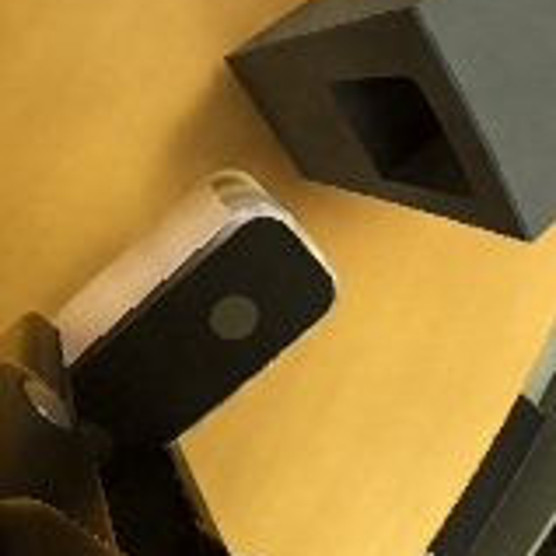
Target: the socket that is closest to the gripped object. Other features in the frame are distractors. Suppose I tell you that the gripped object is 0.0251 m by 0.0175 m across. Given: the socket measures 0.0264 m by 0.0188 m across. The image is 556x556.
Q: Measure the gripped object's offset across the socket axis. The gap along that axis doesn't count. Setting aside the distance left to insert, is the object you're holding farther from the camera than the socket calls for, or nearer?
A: Nearer

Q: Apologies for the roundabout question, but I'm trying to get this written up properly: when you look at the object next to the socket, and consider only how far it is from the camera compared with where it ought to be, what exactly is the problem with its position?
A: It's too close to the camera

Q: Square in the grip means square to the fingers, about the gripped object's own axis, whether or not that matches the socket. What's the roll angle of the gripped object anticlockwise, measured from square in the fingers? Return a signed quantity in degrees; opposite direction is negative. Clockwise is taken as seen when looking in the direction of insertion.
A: 0

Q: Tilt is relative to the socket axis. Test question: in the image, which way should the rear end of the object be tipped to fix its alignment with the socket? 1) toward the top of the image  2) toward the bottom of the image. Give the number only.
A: 1

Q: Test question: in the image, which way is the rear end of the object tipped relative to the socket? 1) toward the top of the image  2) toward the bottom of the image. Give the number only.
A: 2

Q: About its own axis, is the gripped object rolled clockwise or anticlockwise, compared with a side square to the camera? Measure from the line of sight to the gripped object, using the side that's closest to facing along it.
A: clockwise

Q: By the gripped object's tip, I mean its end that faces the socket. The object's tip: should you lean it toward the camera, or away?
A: away

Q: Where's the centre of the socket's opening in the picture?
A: (396, 135)

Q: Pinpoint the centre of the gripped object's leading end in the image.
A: (289, 217)

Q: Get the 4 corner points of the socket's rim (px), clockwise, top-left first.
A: (323, 81), (414, 74), (480, 202), (382, 179)

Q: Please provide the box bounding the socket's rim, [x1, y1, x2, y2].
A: [323, 74, 480, 202]

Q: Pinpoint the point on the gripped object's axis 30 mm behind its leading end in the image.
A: (123, 363)

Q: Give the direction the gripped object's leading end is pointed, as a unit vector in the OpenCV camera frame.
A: [0.73, -0.65, -0.18]

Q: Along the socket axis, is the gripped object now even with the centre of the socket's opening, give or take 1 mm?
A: no

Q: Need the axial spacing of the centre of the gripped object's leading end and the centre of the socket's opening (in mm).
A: 20.2 mm

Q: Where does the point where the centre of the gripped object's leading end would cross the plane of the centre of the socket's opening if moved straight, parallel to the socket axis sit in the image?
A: (401, 131)

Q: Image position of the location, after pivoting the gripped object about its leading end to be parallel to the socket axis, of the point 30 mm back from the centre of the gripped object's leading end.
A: (106, 356)
